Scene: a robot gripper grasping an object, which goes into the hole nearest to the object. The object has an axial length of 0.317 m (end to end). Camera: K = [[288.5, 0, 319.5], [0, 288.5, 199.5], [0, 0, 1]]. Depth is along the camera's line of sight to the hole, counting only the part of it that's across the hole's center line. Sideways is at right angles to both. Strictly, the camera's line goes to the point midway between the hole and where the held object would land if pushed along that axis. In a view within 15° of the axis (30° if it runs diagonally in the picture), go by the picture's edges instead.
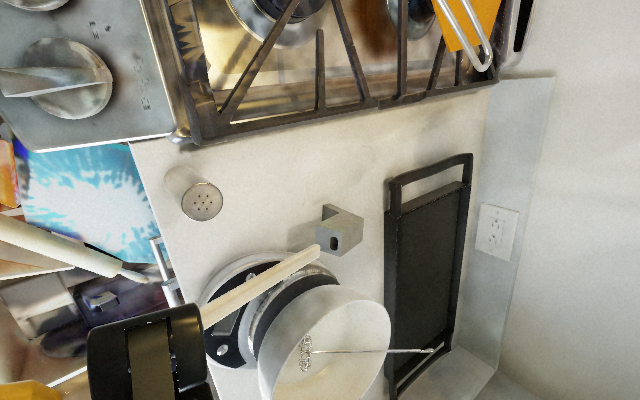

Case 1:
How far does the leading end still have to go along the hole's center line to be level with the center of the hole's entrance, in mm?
20.9 mm
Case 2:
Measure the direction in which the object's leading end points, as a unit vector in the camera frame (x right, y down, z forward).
[0.56, -0.18, 0.81]
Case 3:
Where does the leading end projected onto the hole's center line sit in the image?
(323,250)
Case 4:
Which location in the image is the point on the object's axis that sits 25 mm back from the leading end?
(303,257)
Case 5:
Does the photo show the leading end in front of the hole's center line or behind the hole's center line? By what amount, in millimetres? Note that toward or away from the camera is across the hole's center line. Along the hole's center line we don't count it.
6.3 mm behind
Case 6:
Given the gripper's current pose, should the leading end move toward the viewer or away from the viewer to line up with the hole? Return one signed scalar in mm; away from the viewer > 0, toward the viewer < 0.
-6.3
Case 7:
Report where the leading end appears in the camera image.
(318,249)
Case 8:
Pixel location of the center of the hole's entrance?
(334,243)
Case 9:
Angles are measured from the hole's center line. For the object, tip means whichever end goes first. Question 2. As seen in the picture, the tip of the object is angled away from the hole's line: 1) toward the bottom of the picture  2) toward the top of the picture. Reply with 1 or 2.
1
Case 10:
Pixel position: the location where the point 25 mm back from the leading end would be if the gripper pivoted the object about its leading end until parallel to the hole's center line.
(303,258)
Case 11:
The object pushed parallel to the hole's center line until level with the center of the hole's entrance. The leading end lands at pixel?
(328,243)
